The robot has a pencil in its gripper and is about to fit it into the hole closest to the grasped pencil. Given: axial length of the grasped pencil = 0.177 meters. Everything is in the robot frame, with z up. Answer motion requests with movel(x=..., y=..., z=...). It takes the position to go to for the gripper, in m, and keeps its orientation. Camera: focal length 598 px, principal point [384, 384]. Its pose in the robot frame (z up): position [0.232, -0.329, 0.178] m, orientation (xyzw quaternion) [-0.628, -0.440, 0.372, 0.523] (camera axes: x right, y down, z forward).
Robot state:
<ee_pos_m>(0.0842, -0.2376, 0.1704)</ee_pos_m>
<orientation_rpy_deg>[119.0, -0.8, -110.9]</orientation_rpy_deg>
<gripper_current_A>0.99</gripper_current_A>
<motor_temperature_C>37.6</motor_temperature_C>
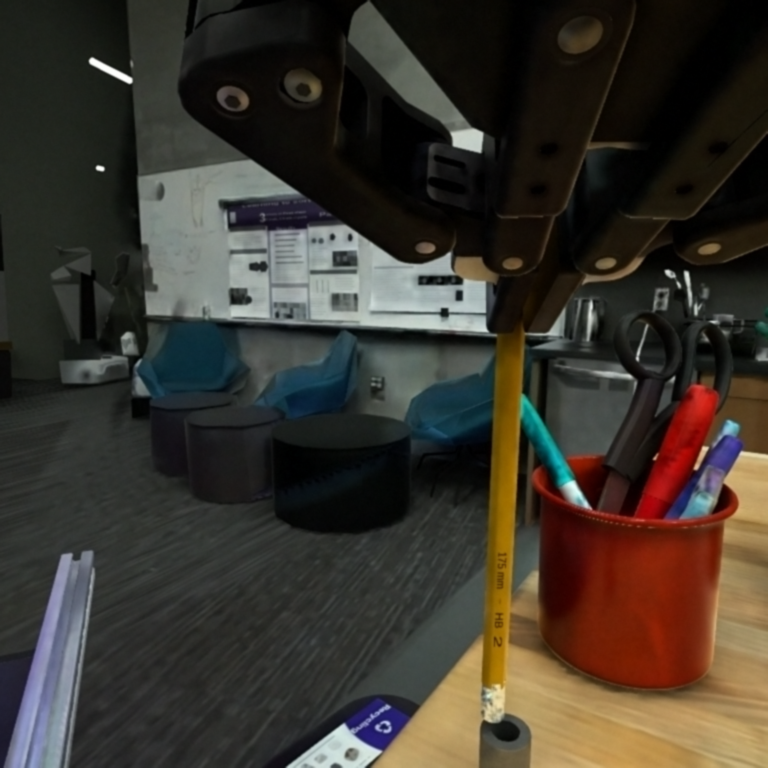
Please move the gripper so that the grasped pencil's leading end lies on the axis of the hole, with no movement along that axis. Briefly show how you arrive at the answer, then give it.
Now at (0.0842, -0.2376, 0.1704)
Move by (0.0036, 0.0028, 0.0000)
x: 0.0842 + 0.0036 = 0.0878
y: -0.2376 + 0.0028 = -0.2348
z: 0.1704 + 0.0000 = 0.1704
=> movel(x=0.0878, y=-0.2348, z=0.1704)
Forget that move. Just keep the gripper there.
movel(x=0.0842, y=-0.2376, z=0.1704)
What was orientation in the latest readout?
[119.0, -0.8, -110.9]
